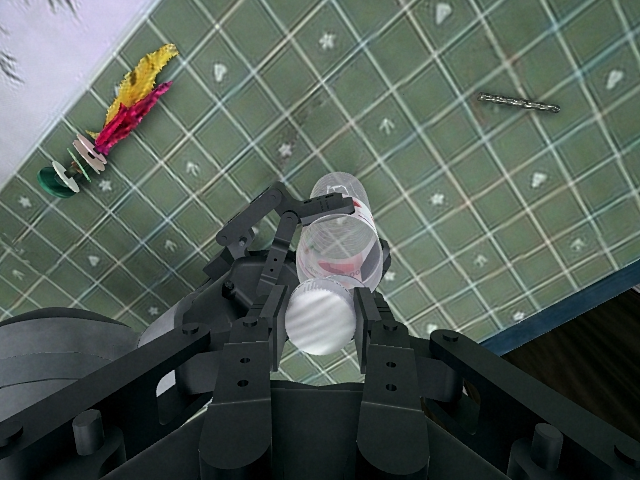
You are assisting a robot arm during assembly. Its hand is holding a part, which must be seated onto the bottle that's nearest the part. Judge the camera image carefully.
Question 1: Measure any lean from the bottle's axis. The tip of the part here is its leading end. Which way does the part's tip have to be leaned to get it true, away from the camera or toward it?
Toward
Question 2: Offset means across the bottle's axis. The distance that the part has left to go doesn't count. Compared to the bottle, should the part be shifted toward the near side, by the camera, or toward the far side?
Toward the far side, 11.1 mm.
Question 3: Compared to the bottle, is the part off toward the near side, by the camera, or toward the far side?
Toward the near side, 11.1 mm.
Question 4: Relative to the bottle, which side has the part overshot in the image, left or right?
Left
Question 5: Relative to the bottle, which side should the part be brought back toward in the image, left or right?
Right
